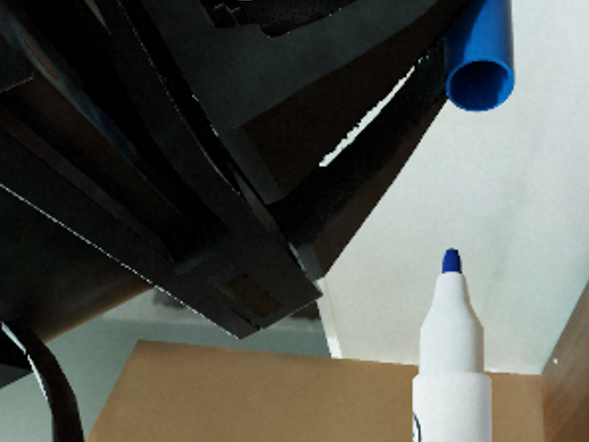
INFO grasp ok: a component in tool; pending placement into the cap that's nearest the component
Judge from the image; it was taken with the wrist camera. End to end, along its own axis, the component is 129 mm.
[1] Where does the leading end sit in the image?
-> (451, 248)
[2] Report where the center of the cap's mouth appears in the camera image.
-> (479, 86)
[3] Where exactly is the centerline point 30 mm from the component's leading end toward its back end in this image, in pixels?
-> (451, 390)
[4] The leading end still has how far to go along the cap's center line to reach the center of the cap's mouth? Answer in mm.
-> 38.2 mm
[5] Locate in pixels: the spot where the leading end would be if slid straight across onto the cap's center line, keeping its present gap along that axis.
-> (483, 250)
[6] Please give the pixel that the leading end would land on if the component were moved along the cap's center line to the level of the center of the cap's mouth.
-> (449, 82)
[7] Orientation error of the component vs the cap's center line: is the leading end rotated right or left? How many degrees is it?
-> Right, 0.6°
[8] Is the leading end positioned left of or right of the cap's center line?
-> Left
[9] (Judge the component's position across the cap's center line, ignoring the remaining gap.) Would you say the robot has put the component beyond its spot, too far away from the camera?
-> No
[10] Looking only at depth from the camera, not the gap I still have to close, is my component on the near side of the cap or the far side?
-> It's on the near side.
